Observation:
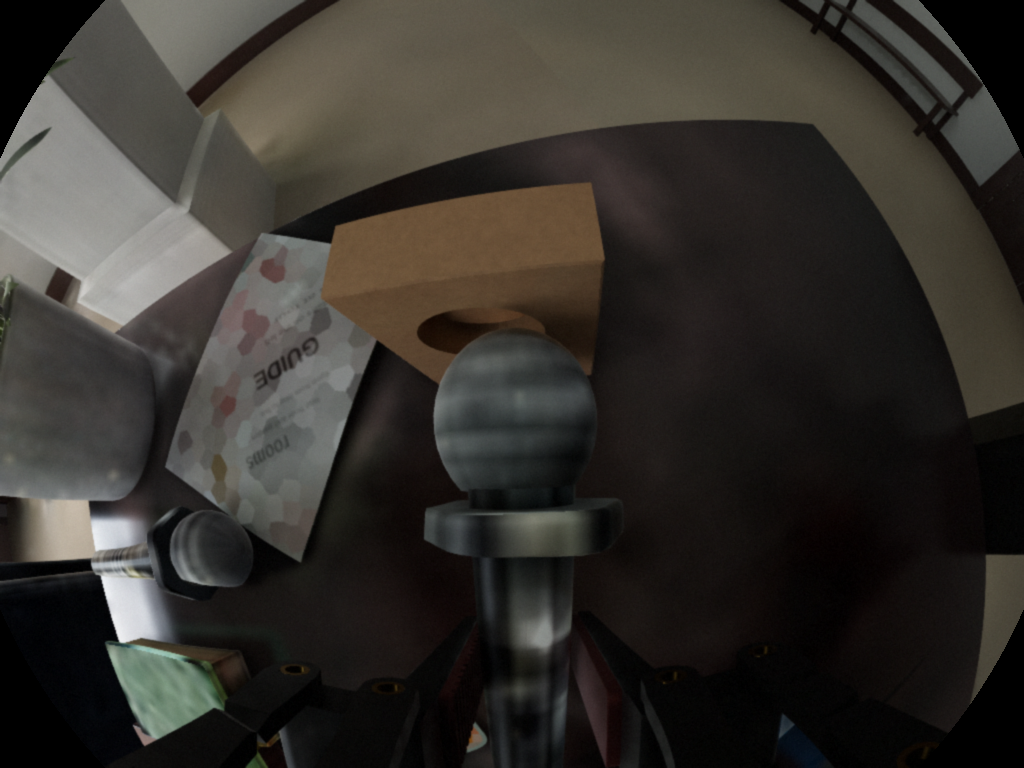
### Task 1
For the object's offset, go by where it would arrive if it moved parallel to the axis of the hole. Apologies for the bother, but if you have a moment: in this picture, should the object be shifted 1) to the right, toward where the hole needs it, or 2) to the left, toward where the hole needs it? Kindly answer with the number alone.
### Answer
2
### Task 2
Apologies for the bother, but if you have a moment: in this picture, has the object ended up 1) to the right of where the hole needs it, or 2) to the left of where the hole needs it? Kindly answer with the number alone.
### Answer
1
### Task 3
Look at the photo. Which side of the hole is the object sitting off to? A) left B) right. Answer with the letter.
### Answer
B
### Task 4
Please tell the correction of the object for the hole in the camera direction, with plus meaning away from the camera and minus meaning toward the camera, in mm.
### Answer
+15 mm
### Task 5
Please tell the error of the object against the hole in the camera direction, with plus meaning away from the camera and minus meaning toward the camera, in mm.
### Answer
-15 mm
